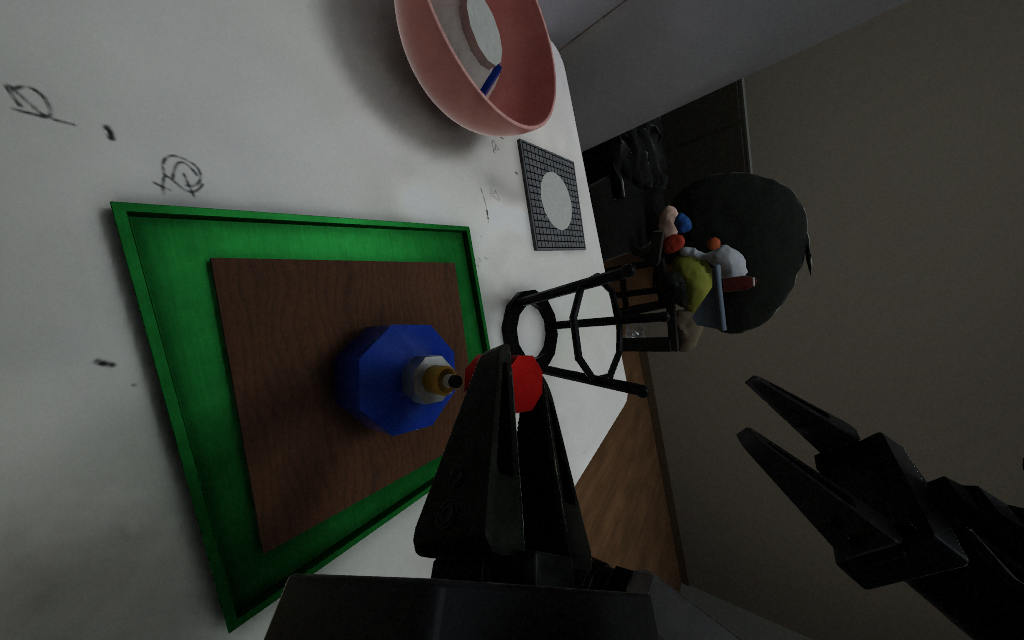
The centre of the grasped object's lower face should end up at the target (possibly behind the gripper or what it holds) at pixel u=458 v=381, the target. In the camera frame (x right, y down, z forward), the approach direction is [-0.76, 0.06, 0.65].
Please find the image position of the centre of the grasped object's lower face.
(483, 379)
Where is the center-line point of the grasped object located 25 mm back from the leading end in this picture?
(522, 383)
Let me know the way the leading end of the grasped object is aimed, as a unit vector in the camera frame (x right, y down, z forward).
[-0.73, 0.06, 0.68]
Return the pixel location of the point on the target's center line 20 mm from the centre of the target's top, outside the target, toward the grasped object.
(485, 384)
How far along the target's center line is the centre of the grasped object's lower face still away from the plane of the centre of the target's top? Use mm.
16.3 mm
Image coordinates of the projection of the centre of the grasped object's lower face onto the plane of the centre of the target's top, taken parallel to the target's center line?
(462, 377)
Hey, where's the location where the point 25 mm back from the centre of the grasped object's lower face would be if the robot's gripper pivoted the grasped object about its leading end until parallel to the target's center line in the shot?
(523, 382)
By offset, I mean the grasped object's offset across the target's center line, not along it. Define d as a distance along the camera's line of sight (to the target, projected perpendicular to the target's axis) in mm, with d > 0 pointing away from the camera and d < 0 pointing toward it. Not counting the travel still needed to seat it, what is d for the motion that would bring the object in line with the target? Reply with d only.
-2.0
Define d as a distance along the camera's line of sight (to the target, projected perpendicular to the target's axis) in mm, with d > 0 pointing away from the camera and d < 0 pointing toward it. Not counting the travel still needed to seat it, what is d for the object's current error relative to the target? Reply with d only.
2.0
